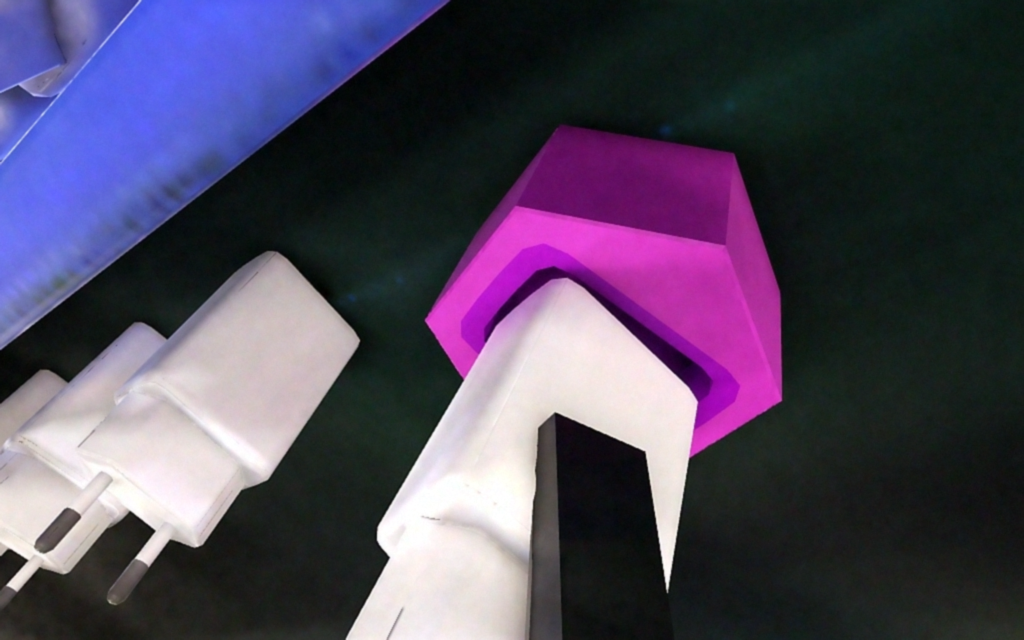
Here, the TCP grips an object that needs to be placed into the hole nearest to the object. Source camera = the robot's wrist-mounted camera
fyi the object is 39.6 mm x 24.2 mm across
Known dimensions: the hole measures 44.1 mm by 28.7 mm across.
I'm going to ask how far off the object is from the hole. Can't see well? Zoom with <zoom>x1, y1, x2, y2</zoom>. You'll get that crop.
<zoom>320, 10, 950, 640</zoom>
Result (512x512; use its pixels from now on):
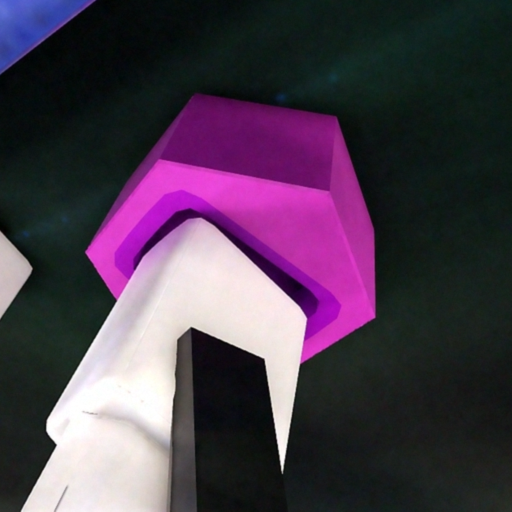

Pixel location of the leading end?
[223, 289]

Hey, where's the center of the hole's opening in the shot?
[223, 284]

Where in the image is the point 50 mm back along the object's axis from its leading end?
[162, 456]

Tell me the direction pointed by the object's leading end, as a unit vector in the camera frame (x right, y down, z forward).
[0.31, -0.55, 0.78]

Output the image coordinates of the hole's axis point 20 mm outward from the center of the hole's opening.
[206, 342]

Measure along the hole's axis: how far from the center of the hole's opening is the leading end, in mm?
3.6 mm

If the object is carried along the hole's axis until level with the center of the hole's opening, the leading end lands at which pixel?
[226, 279]

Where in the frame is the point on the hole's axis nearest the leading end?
[220, 294]

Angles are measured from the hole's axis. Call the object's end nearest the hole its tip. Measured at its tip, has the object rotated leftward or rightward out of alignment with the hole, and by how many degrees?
Rightward, 3°

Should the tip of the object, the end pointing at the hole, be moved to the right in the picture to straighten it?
No

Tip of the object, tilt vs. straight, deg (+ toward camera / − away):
-4°

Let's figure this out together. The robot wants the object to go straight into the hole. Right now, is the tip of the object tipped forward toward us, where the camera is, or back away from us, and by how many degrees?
Back away from us, 4 degrees.

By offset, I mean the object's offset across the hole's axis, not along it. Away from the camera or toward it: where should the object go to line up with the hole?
Away from it

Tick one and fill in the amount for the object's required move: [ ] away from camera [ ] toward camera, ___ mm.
Away from camera, 2.0 mm

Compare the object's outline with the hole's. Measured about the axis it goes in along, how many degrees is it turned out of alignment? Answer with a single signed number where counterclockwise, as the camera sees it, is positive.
-6 degrees

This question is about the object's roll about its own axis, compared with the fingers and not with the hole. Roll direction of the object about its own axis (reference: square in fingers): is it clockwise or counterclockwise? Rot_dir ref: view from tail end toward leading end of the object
Clockwise

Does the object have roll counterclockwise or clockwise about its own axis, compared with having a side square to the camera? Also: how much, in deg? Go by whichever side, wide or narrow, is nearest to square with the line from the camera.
Clockwise, 29°
